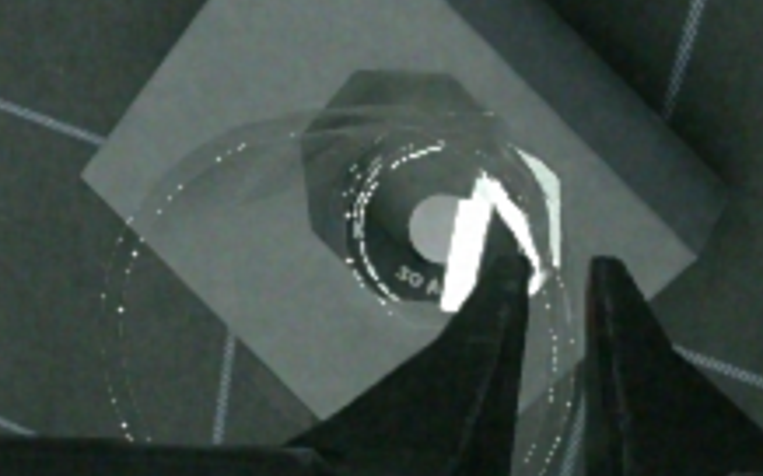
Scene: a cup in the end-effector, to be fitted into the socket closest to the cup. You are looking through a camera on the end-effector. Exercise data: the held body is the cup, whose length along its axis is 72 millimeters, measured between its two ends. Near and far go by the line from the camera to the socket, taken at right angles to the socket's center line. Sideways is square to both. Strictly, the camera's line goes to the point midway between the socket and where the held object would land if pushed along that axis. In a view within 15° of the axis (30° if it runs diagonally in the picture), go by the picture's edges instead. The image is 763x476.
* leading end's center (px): (452, 221)
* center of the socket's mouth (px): (411, 190)
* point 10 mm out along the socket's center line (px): (390, 205)
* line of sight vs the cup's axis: 18°
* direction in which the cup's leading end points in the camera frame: [0.07, -0.16, 0.98]
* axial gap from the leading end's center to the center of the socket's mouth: 1.20 cm
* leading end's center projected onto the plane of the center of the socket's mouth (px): (475, 202)

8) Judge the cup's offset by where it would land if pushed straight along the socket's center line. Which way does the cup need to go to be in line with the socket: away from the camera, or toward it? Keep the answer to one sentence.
It needs to go away from the camera.

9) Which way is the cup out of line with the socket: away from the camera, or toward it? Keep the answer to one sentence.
It is out of line toward the camera.

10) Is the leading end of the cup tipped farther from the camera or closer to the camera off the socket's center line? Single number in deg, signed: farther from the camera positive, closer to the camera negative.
14

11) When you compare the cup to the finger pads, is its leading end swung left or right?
right
